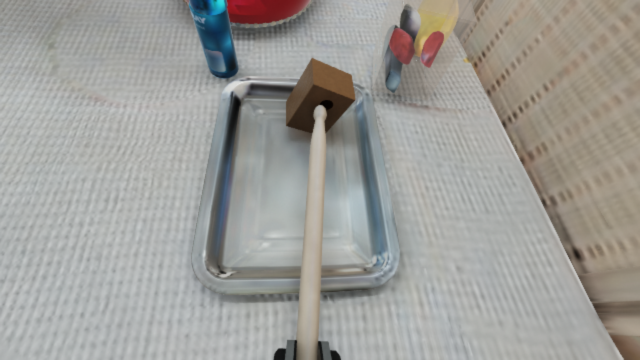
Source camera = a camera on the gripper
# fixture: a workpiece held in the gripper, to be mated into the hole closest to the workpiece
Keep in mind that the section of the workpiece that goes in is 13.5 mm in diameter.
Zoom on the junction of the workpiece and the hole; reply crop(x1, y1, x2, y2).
crop(280, 80, 380, 180)
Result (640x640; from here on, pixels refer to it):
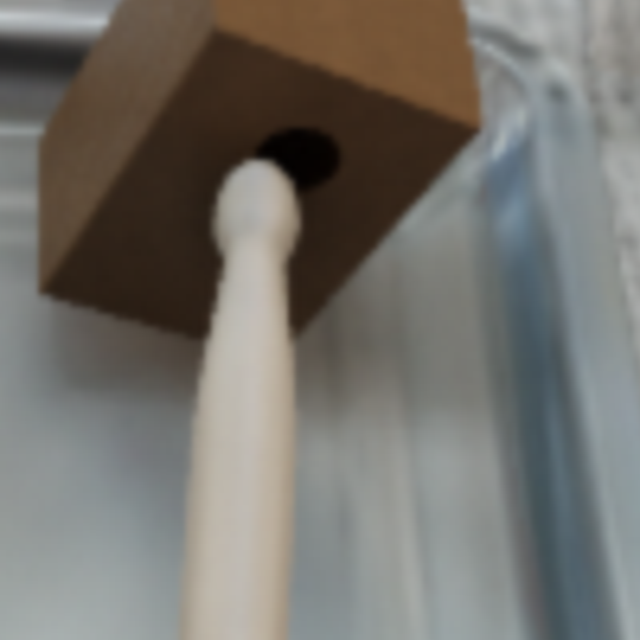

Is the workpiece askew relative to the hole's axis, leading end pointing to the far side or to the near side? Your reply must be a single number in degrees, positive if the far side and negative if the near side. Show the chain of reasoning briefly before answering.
Leading end at (259, 169)
50 mm back along its center line: (245, 426)
If it were straight, that would be at (279, 422)
The difference has a component of 1.9 px to the far side
At about 3.81 px/mm, that's 1.9 / 3.81 = 0.5 mm
Its rear end leans asin(0.5 / 50) = 1° that way, so its leading end points to the near side
=> -1

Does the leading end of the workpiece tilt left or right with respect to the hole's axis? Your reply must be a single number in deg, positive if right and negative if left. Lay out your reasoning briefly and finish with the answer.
Leading end at (259, 169)
50 mm back along its center line: (245, 426)
If it were straight, that would be at (279, 422)
The difference has a component of 34.3 px left
At about 6.67 px/mm, that's 34.3 / 6.67 = 5.1 mm
Its rear end leans asin(5.1 / 50) = 6° that way, so its leading end points right
=> +6

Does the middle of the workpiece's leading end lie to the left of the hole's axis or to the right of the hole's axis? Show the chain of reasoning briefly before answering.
Leading end at (259, 169), hole at (297, 160)
Gap along the axis ≈ 1.7 mm
Pushed straight in, it lands at (259, 161)
Its miss has a component of 38.1 px left
Scale that way ≈ 6.11 px/mm
Offset = 38.1 / 6.11 = 6.2 mm
=> left

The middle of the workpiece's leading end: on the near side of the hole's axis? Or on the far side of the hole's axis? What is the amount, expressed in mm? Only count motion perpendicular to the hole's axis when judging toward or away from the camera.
near side, 0.6 mm

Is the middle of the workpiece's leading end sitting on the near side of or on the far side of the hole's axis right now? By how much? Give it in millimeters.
near side, 0.6 mm

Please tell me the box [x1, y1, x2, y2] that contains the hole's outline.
[252, 127, 341, 191]

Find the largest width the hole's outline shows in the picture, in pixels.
89 px

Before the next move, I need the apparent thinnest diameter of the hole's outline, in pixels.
62 px

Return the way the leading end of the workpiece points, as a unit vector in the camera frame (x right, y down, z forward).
[0.04, -0.90, 0.44]

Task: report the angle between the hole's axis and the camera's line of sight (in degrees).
47 degrees
